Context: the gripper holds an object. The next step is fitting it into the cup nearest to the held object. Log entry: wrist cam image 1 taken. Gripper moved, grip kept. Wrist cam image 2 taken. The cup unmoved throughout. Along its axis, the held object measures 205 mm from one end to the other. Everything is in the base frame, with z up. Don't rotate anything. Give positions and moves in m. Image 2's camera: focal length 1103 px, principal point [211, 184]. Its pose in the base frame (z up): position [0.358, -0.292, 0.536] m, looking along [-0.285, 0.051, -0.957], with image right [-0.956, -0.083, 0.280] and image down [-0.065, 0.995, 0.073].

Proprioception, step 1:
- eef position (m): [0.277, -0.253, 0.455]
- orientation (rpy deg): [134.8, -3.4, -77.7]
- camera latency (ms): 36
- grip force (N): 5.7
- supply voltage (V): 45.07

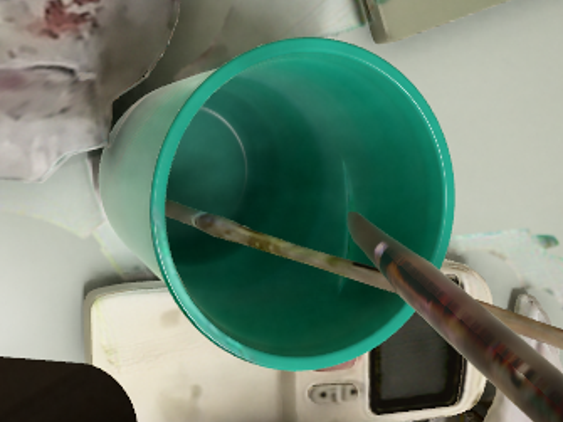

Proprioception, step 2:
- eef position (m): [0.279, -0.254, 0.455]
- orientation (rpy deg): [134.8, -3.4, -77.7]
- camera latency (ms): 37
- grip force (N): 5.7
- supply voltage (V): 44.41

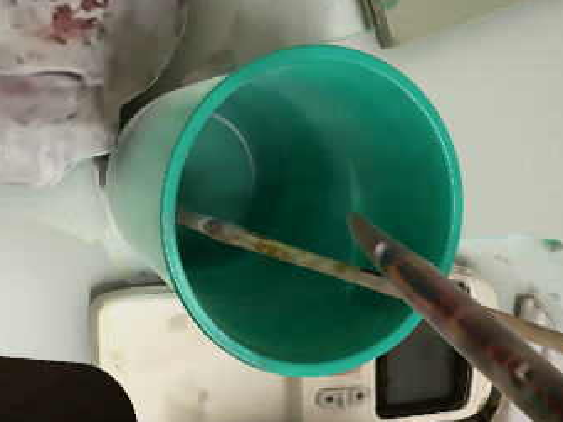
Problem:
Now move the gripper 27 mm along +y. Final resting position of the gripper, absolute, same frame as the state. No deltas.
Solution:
[0.279, -0.227, 0.455]
